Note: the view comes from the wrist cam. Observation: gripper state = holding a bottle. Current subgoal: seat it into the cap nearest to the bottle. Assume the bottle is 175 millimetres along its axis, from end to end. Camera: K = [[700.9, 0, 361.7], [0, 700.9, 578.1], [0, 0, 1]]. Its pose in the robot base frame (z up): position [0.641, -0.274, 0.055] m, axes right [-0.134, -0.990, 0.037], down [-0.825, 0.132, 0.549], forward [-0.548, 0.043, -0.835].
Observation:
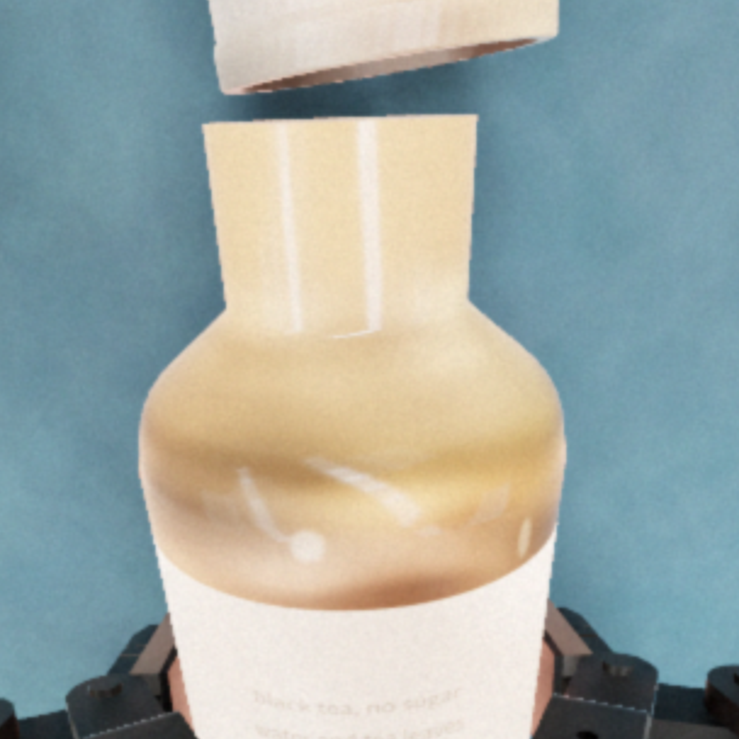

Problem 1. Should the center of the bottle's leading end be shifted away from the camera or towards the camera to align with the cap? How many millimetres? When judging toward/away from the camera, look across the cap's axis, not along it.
Hard to tell from this view: probably between 8 mm towards and 13 mm away. I'd look again from closer, or from another side.
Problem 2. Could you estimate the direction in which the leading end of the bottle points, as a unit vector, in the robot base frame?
[0.99, -0.11, 0.01]
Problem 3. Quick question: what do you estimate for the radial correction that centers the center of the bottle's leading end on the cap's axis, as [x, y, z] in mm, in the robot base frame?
[0.0, -6.5, -3.0]
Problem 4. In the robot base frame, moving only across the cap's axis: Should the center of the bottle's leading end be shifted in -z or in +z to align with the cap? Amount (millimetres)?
Unclear from this view: somewhere between 6 mm -z and 8 mm +z. A closer look or another angle would help.
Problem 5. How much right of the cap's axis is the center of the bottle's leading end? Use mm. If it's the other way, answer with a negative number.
-6
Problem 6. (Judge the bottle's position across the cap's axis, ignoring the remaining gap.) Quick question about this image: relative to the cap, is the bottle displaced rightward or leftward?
It's displaced leftward.
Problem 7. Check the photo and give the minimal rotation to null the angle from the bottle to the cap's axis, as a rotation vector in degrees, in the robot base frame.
[0, 1, 6]
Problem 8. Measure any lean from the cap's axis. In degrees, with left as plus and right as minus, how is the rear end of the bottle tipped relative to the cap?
+6°
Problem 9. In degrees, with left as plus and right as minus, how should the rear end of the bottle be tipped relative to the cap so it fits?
-6°
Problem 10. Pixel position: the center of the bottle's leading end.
(340, 119)
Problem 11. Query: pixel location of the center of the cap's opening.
(385, 67)
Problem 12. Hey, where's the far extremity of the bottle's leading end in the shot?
(343, 117)
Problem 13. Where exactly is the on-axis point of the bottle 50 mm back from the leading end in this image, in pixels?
(353, 480)
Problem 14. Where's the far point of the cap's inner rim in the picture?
(382, 74)
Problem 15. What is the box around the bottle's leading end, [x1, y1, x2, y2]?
[203, 114, 476, 124]
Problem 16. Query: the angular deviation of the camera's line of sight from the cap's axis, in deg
88°
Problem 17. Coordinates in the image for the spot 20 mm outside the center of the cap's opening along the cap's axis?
(402, 241)
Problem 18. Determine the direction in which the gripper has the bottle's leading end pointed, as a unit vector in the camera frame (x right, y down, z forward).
[-0.03, -0.83, -0.56]
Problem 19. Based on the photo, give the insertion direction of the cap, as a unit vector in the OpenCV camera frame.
[-0.13, -0.83, -0.55]
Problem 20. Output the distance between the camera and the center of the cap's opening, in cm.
10.8 cm
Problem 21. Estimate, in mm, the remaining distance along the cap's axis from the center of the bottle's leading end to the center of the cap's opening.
5 mm
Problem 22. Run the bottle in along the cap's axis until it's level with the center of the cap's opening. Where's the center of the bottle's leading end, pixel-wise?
(334, 74)
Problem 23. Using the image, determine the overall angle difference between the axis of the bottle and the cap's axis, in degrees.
6°
